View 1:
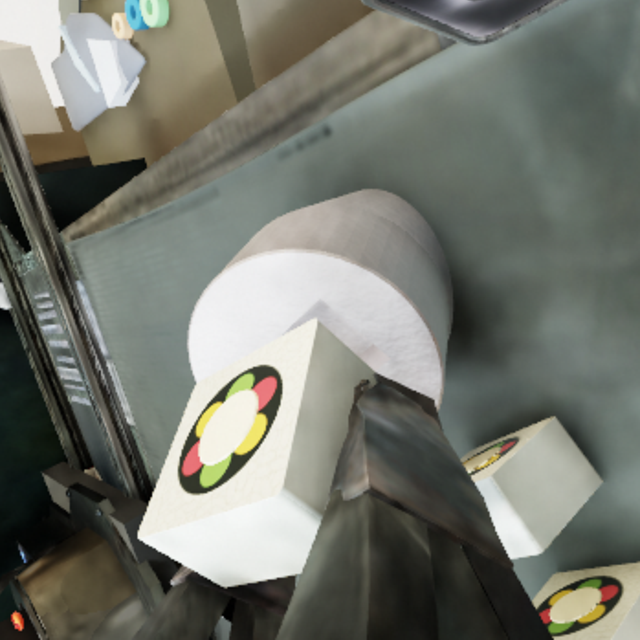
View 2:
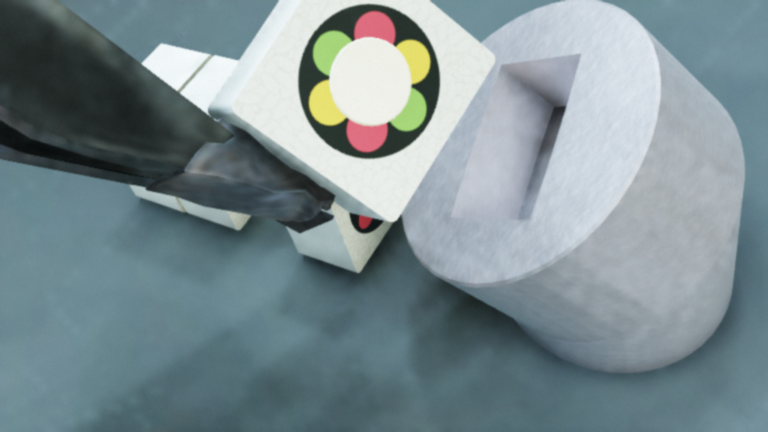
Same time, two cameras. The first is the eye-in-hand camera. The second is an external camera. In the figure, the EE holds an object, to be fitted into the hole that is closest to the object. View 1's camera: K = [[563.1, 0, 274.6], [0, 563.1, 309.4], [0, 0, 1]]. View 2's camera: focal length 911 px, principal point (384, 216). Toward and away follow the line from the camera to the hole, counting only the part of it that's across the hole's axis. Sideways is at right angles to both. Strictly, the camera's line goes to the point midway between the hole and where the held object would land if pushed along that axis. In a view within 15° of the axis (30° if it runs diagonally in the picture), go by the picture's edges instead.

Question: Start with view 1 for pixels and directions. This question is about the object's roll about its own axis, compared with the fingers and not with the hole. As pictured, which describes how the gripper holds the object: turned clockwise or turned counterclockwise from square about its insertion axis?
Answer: It's held turned clockwise from square.

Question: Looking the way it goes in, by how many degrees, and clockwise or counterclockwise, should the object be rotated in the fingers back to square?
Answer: It should be rotated 11° counterclockwise back to square.

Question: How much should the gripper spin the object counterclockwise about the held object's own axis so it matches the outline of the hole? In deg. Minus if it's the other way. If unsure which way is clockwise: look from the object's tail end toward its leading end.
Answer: 11

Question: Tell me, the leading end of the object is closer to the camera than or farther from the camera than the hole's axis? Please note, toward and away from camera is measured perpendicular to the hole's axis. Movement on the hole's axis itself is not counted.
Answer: Closer

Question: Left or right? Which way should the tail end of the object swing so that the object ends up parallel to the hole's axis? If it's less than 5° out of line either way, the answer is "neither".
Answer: Left

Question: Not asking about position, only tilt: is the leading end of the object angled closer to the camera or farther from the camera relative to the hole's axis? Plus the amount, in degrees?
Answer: Closer, 13°

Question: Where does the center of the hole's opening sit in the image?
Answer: (307, 372)

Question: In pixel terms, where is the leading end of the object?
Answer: (286, 381)

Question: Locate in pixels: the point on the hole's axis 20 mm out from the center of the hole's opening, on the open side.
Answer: (288, 415)

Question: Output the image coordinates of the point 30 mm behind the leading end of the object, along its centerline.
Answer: (255, 509)

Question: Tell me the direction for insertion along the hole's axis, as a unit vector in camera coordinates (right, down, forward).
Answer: [0.29, -0.46, 0.84]

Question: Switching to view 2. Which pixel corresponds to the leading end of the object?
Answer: (423, 139)

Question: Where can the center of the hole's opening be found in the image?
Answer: (514, 137)

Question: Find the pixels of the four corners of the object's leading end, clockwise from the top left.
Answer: (448, 65), (498, 57), (394, 225), (354, 215)

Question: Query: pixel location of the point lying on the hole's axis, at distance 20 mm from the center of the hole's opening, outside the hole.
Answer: (459, 96)

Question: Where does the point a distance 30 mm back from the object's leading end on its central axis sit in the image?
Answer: (303, 49)

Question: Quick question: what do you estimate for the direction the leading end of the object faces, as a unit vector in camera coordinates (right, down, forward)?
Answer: [0.76, 0.54, 0.36]

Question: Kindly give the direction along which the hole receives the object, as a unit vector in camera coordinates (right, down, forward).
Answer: [0.70, 0.40, 0.59]

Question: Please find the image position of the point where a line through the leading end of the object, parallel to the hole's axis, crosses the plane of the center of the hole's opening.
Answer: (524, 208)

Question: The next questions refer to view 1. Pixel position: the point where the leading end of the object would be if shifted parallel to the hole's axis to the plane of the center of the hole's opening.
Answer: (320, 310)
